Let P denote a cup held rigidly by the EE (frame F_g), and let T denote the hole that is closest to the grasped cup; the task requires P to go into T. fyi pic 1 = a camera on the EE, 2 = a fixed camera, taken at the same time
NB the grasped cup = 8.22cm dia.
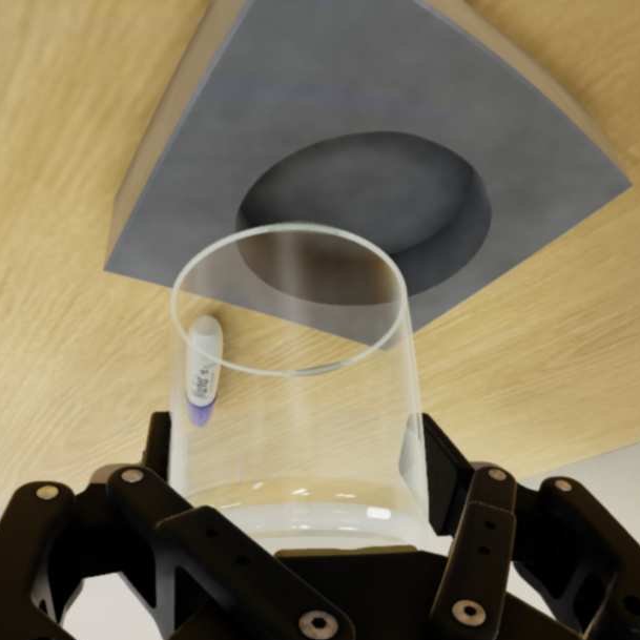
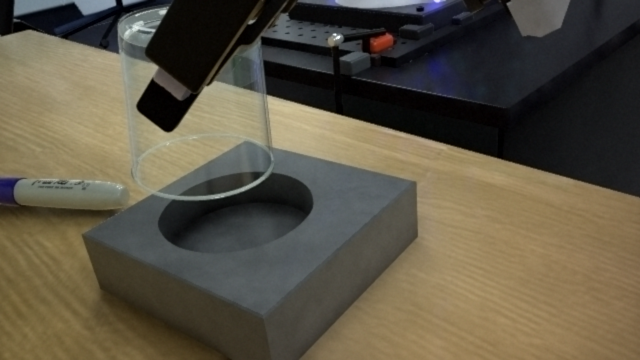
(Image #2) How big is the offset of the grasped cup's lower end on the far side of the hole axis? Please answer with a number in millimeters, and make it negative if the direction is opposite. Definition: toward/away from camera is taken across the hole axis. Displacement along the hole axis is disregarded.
32.1
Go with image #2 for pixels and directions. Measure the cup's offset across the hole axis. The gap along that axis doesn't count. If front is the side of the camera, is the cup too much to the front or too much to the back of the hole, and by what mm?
Too much to the back, 32.1 mm.
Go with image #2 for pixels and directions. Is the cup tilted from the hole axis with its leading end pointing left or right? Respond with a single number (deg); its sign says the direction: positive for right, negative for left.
-5
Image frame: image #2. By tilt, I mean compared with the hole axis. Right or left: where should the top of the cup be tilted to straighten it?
left
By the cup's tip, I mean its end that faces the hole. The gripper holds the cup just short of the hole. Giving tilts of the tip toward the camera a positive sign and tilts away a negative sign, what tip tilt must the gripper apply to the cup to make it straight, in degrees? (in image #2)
+2°
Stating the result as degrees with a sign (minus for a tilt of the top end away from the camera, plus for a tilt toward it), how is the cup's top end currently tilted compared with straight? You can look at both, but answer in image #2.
+2°
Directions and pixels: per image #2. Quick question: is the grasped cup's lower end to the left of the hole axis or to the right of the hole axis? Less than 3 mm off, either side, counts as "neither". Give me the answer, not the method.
Left
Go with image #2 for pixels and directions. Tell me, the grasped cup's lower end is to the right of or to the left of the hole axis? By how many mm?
12.9 mm left
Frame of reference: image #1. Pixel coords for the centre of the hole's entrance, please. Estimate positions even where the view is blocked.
(367, 234)
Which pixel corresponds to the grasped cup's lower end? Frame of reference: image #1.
(290, 308)
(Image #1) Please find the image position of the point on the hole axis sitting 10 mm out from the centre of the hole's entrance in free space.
(371, 258)
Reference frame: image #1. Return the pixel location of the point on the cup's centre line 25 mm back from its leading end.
(294, 369)
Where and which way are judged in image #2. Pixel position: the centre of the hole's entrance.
(236, 208)
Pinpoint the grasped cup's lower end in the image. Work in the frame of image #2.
(204, 166)
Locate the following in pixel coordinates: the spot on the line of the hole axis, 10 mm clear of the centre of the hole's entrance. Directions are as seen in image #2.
(233, 192)
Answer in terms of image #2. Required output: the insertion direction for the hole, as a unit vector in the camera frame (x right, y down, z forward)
[0.10, 0.88, 0.47]
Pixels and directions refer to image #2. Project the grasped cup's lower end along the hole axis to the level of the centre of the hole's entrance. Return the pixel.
(208, 186)
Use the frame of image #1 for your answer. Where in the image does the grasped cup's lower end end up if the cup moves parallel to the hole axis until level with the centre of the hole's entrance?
(288, 276)
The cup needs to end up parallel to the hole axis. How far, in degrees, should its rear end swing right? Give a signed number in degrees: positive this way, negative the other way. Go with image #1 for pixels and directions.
-1
